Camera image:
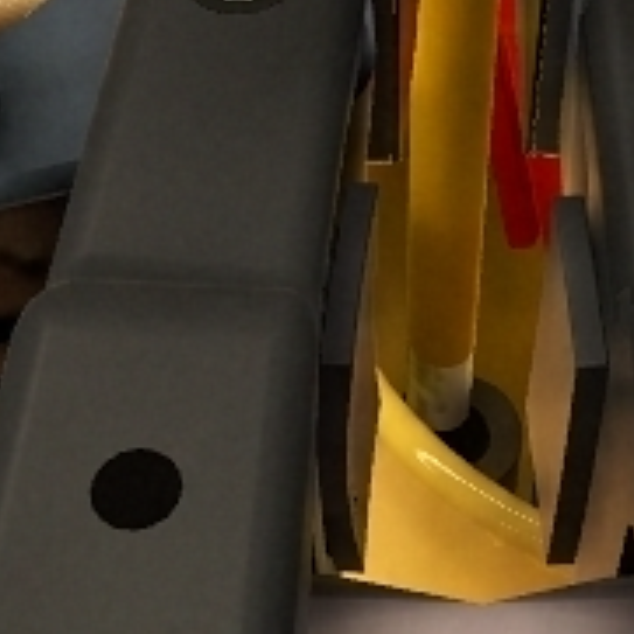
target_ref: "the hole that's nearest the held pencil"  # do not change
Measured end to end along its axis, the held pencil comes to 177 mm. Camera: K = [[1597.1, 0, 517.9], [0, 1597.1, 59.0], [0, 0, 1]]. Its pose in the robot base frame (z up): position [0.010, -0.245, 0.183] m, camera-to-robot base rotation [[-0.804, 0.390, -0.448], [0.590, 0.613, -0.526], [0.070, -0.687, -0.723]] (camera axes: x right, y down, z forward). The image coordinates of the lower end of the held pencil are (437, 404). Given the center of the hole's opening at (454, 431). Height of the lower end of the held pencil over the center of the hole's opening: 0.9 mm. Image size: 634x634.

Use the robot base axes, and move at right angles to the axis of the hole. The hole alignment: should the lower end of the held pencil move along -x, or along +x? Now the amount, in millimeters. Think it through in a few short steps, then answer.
Move right ≈ 2.3 mm, along [-0.79, 0.62, 0.00]
Move farther from the camera ≈ -3.1 mm, along [-0.62, -0.79, 0.00]
x: 2.3 × -0.79 + -3.1 × -0.62 = 0.1 mm
Answer: +x, 0.1 mm
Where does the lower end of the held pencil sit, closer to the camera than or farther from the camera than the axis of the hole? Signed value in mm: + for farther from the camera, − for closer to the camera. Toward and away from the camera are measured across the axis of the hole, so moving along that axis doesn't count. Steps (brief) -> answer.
Lower end at (437, 404), hole at (454, 431)
Gap along the axis ≈ 0.9 mm
Pushed straight in, it lands at (437, 408)
Its miss has a component of 22.3 px farther from the camera
Scale that way ≈ 7.32 px/mm
Offset = 22.3 / 7.32 = 3.0 mm
Answer: +3.0
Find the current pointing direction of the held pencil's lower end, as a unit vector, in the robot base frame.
[-0.01, 0.00, -1.00]
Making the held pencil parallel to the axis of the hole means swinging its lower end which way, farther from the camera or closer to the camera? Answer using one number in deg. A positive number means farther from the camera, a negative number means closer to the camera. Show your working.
Lower end at (437, 404)
50 mm back along its center line: (449, 136)
If it were straight, that would be at (454, 132)
The difference has a component of 3.6 px closer to the camera
At about 7.74 px/mm, that's 3.6 / 7.74 = 0.5 mm
Its rear end leans asin(0.5 / 50) = 1° that way, so its lower end points farther from the camera
Answer: -1
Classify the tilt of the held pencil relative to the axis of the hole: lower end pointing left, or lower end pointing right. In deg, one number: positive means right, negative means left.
+1
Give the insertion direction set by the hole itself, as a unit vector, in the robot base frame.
[0.00, 0.00, -1.00]
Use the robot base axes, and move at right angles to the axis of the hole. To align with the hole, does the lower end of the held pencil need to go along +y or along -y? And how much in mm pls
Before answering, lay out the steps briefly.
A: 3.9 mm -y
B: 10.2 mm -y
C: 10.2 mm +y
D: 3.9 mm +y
Move right ≈ 2.3 mm, along [-0.79, 0.62, 0.00]
Move farther from the camera ≈ -3.1 mm, along [-0.62, -0.79, 0.00]
y: 2.3 × 0.62 + -3.1 × -0.79 = 3.9 mm
Answer: D
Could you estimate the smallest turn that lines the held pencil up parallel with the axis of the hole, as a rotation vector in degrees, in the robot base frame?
[0, -1, 0]
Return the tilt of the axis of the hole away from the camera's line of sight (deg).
30°
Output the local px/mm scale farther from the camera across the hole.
7.4
